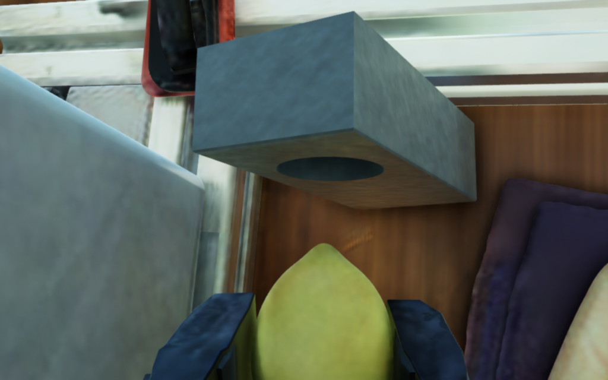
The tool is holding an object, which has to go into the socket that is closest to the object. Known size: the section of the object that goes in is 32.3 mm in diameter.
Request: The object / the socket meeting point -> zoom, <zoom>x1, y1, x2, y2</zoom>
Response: <zoom>140, 90, 430, 380</zoom>
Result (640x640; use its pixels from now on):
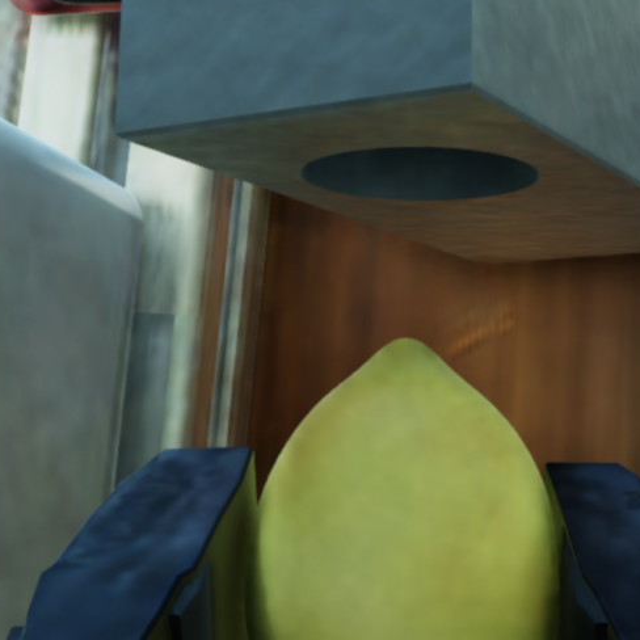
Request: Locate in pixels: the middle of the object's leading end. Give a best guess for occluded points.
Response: [406, 339]
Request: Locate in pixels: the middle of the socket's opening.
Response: [420, 175]
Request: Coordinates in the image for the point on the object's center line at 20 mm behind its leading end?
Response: [404, 483]
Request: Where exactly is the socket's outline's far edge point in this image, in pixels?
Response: [420, 200]
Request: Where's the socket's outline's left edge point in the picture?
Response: [300, 174]
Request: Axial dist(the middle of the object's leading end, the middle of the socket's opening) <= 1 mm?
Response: no
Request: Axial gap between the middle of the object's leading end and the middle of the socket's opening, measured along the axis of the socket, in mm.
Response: 23.1 mm
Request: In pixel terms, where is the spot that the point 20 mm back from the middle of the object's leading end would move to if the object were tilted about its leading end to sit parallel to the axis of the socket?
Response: [404, 487]
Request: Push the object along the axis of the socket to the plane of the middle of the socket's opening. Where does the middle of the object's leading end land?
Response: [408, 175]
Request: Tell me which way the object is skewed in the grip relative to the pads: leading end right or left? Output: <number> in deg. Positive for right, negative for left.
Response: 1
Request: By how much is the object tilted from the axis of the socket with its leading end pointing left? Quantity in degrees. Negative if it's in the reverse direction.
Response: 0
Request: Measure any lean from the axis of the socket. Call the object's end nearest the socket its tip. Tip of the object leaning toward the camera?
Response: No
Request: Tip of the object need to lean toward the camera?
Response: Yes
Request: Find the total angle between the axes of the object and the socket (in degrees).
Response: 12
